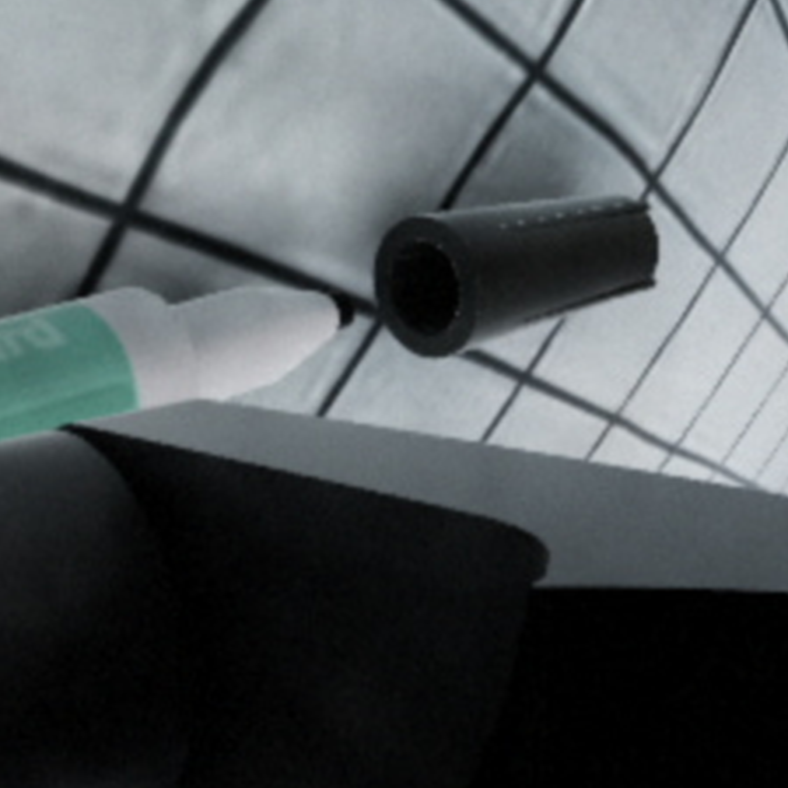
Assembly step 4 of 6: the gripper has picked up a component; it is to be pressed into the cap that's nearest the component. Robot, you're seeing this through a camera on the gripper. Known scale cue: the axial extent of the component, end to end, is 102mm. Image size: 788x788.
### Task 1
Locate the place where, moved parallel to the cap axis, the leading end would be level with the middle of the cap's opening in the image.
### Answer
(398, 296)
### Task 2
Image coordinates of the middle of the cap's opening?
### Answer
(423, 288)
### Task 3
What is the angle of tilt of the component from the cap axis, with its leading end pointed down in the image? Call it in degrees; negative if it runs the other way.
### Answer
-2
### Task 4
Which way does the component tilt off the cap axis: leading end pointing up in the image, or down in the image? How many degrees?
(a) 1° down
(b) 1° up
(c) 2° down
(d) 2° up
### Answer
d
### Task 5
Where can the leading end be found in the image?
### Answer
(342, 309)
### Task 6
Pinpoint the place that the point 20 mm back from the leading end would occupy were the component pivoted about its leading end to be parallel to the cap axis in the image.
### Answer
(197, 343)
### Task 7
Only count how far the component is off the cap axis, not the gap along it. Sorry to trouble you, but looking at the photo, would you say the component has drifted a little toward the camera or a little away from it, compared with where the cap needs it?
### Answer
away
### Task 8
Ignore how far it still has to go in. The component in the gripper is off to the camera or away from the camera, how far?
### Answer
Away from the camera, 4 mm.
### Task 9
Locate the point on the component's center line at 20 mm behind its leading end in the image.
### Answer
(205, 350)
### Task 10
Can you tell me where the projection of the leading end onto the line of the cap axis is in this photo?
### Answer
(366, 301)
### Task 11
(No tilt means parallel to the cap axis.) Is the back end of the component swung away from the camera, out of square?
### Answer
No
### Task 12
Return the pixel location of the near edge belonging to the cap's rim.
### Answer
(457, 280)
